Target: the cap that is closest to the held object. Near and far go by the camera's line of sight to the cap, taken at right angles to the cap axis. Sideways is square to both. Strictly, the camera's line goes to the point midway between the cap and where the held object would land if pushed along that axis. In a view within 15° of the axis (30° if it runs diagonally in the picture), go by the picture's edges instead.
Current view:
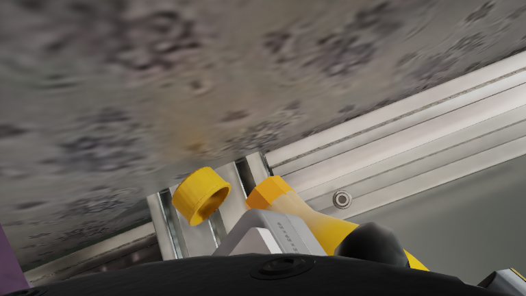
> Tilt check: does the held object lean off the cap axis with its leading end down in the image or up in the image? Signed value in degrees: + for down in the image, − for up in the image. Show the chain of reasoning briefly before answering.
Leading end at (262, 191)
10 mm back along its center line: (273, 204)
If it were straight, that would be at (274, 203)
The difference has a component of 1.6 px down in the image
At about 1.77 px/mm, that's 1.6 / 1.77 = 0.9 mm
Its tail end leans asin(0.9 / 10) = 5° that way, so its leading end points up in the image
So: -5
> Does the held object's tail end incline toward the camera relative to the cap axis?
Yes
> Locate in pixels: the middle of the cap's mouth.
(211, 205)
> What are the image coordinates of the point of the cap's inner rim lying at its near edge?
(205, 201)
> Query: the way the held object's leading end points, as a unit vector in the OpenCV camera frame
[-0.64, -0.64, 0.43]
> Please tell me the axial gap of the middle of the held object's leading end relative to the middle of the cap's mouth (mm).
16.8
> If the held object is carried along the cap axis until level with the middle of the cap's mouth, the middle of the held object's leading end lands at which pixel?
(241, 173)
